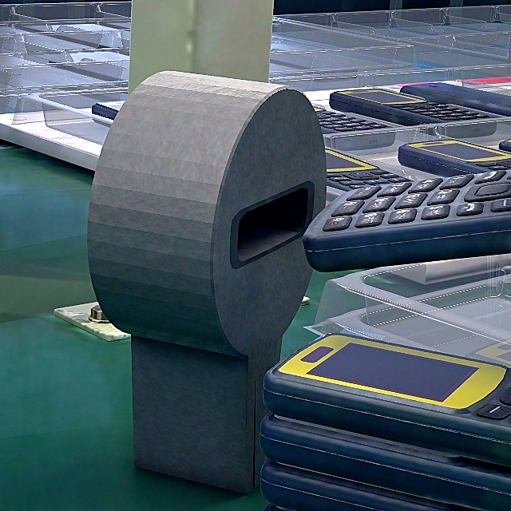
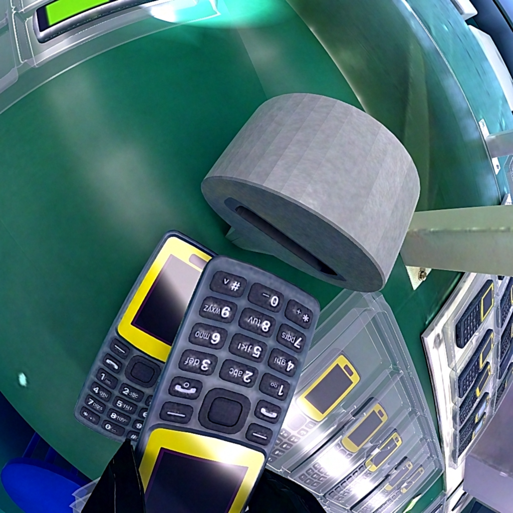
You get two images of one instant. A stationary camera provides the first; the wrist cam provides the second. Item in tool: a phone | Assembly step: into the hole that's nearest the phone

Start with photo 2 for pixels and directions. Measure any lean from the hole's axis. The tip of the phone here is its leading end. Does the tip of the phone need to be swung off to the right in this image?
Yes.
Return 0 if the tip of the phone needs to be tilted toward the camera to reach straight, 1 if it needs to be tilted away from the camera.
0
